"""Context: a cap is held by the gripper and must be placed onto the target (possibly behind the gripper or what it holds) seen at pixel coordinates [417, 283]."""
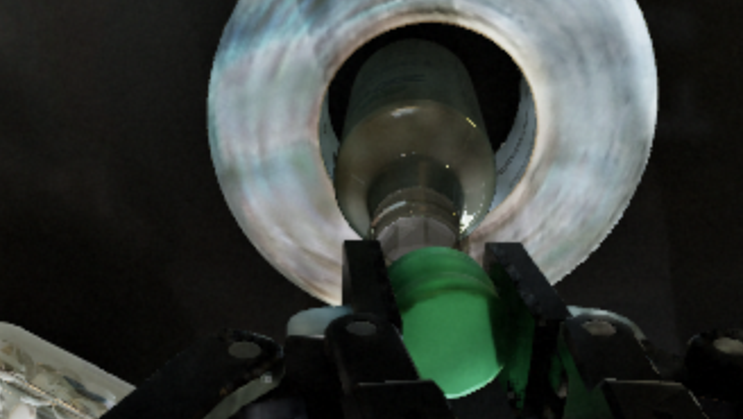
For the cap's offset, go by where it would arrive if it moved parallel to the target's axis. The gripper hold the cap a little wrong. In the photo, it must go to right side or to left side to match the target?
Left side

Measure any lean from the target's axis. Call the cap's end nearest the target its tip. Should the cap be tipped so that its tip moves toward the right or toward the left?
Its tip should move toward the right.

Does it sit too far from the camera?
No.

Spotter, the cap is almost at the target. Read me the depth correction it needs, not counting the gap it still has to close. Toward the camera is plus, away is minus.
-3.3 mm
